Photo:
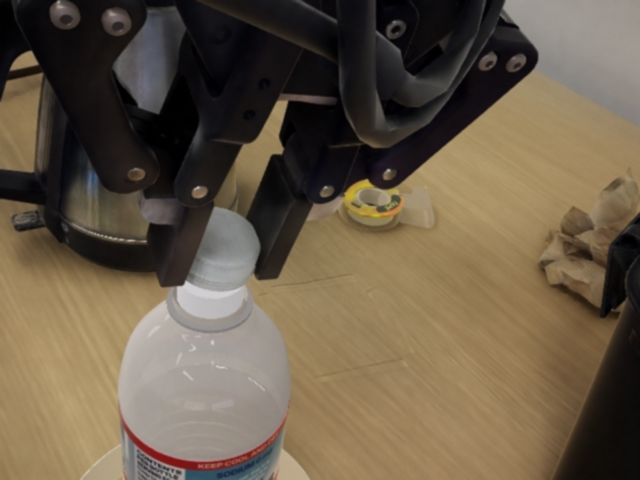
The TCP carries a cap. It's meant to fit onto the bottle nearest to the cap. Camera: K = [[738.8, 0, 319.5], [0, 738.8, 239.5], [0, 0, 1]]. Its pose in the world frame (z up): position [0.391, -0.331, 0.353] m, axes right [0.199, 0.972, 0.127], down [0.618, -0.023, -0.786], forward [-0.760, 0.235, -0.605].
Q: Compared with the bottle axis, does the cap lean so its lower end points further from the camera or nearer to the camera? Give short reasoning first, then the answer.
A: If it were straight, the cap would be seen about 50° from end-on
It's seen about 46° from end-on
Its top leans 50 - 46 = 4° nearer to the camera, so its lower end points further from the camera
So: Further
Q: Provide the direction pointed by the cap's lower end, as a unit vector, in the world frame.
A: [-0.11, -0.18, -0.98]
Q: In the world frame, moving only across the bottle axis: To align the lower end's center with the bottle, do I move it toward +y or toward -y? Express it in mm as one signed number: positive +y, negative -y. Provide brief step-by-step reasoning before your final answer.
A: Move to the right ≈ 0.1 mm, along [0.12, 0.99, 0.00]
Move further from the camera ≈ -0.1 mm, along [-0.99, 0.12, 0.00]
y: 0.1 × 0.99 + -0.1 × 0.12 = 0.1 mm
So: 0.1
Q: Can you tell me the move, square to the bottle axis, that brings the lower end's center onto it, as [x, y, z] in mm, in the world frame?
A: [0.1, 0.1, 0.0]
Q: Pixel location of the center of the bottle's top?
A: [211, 275]
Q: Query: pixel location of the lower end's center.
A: [212, 259]
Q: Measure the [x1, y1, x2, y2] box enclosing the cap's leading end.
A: [168, 228, 254, 292]
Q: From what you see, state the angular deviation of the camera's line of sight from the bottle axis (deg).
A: 49°
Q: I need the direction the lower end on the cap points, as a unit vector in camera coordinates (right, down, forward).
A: [-0.33, 0.70, 0.63]
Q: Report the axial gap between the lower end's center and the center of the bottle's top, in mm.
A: 7.0 mm
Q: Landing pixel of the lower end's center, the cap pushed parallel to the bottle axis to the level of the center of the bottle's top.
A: [211, 275]
